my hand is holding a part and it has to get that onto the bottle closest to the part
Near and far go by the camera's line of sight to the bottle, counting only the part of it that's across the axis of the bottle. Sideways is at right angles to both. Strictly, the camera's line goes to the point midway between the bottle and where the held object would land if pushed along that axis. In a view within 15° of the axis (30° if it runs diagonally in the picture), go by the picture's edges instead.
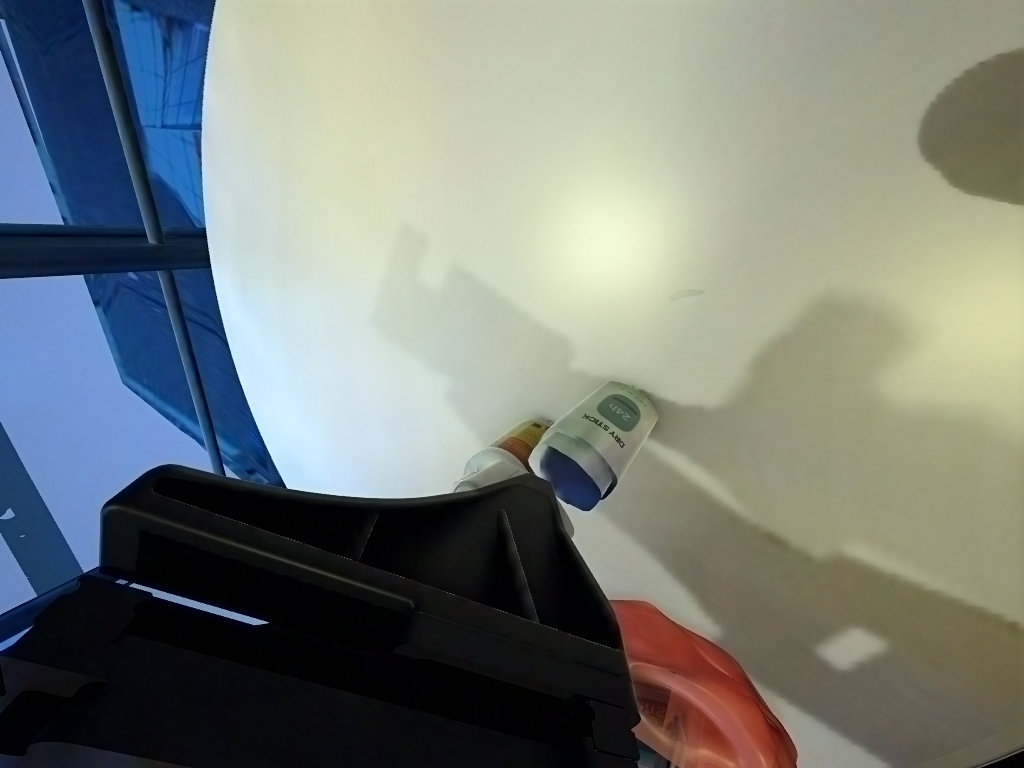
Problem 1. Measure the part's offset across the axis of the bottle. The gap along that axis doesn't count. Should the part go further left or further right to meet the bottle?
right
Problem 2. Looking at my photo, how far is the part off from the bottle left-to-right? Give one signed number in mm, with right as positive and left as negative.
-3.2 mm
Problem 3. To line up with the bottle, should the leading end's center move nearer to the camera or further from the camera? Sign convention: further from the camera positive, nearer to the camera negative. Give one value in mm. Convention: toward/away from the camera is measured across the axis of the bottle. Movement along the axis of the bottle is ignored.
+0.6
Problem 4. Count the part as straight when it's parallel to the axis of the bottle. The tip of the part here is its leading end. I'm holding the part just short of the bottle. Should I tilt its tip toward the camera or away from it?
Toward the camera.
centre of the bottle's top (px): (563, 477)
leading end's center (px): (525, 507)
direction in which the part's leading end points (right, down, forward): [0.52, -0.13, 0.85]
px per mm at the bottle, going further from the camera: 1.5
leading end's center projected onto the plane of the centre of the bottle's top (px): (558, 472)
